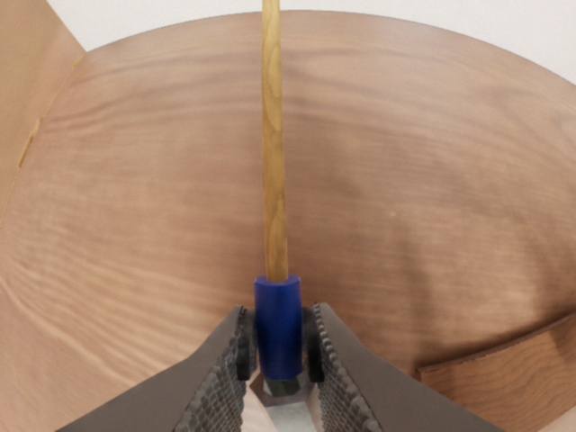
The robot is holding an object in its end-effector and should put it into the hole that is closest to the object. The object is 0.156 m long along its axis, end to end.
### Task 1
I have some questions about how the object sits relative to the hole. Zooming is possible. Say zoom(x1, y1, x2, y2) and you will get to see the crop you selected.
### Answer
zoom(140, 230, 340, 430)
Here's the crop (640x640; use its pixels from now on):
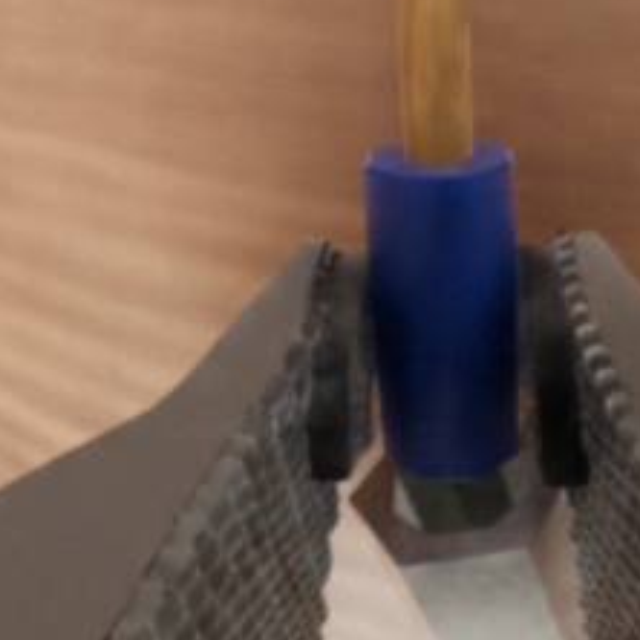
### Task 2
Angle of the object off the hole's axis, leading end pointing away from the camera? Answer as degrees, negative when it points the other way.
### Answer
-6
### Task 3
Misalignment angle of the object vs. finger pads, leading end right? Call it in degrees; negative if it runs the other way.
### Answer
1
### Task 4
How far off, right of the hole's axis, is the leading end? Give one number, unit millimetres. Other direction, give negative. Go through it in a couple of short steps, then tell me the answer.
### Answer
Leading end at (452, 445), hole at (461, 482)
Gap along the axis ≈ 6.3 mm
Pushed straight in, it lands at (465, 480)
Its miss has a component of 4.5 px right
Scale that way ≈ 8.35 px/mm
Offset = 4.5 / 8.35 = 0.5 mm
Final answer: 0.5
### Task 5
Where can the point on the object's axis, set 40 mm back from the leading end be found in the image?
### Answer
(436, 117)
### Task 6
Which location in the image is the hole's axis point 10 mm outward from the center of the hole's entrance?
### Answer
(439, 426)
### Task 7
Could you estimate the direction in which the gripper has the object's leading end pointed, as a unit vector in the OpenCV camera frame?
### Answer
[0.03, 1.00, 0.03]
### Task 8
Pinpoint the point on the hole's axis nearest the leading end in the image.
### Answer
(447, 447)
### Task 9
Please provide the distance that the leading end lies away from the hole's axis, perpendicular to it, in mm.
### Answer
0.5 mm
